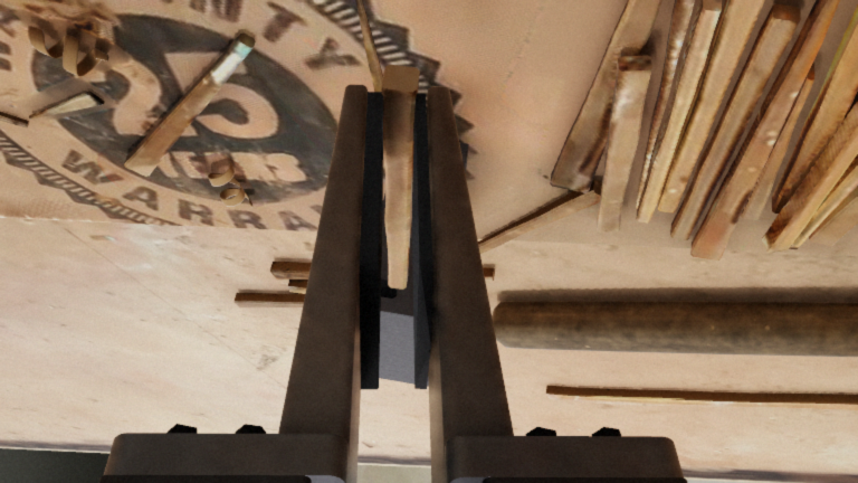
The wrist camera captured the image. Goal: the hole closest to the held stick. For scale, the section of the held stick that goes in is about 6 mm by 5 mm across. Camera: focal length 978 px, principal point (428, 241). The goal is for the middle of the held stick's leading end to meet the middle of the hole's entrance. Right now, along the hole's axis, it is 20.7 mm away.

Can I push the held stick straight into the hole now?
No. Move the held stick 3.3 mm left and 7.6 mm away from the camera. Then slide it straight in.
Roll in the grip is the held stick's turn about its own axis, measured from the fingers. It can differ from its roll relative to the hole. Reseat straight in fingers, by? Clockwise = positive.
-9°
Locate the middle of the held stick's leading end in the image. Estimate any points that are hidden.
(398, 281)
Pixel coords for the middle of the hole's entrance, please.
(386, 288)
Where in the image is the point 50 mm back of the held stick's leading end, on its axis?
(399, 187)
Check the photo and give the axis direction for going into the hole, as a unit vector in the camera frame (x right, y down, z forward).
[-0.02, 0.47, 0.88]
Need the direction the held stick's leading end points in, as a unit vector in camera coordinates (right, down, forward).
[-0.03, 0.46, 0.89]
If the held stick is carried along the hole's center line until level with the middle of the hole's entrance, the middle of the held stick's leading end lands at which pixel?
(398, 312)
